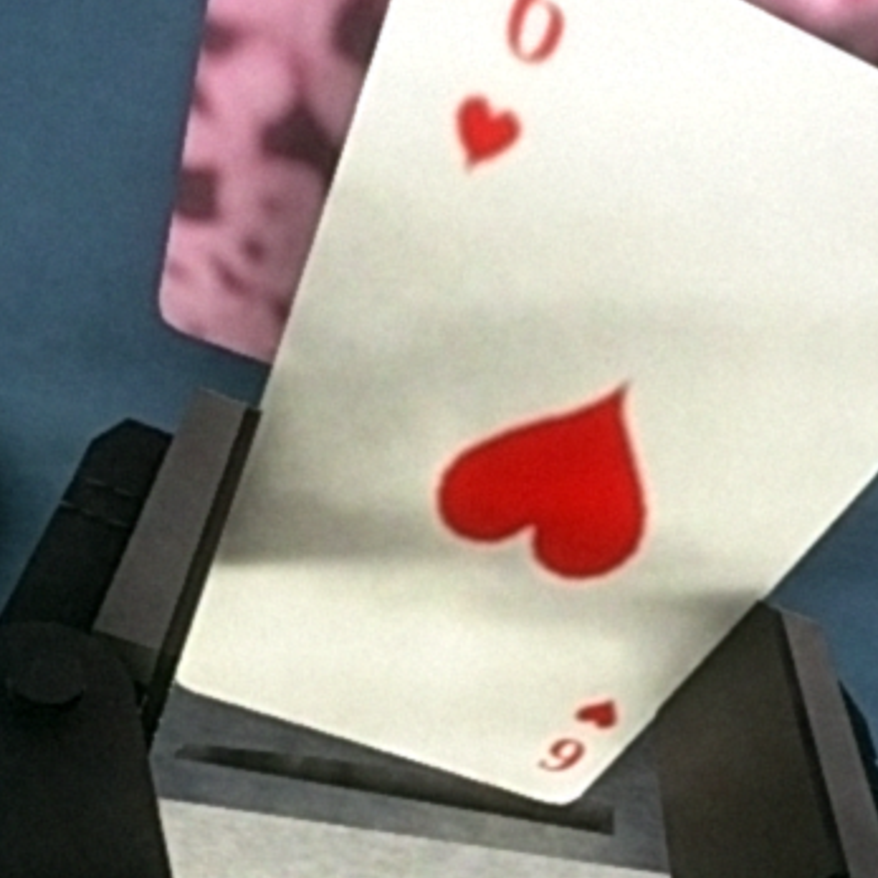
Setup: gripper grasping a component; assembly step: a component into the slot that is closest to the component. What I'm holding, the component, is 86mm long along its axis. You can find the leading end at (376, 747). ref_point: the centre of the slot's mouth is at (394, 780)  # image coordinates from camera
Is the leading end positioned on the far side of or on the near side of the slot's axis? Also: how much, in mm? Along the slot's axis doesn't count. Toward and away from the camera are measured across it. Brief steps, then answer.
Leading end at (376, 747), slot at (394, 780)
Gap along the axis ≈ 6.5 mm
Pushed straight in, it lands at (372, 772)
Its miss has a component of 4.5 px to the far side
Scale that way ≈ 6.28 px/mm
Offset = 4.5 / 6.28 = 0.7 mm
Answer: Far side, 0.7 mm
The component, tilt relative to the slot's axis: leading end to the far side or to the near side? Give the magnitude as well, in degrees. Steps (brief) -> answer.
If it were straight, the component would be seen about 32° from end-on
It's seen about 43° from end-on
Its rear end leans 43 - 32 = 11° to the far side, so its leading end points to the near side
Answer: Near side, 11 degrees
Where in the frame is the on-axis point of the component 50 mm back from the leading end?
(558, 444)
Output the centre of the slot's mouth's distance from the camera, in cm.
14.1 cm
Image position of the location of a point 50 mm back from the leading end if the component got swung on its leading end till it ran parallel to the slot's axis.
(422, 462)
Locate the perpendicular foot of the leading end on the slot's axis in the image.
(399, 756)
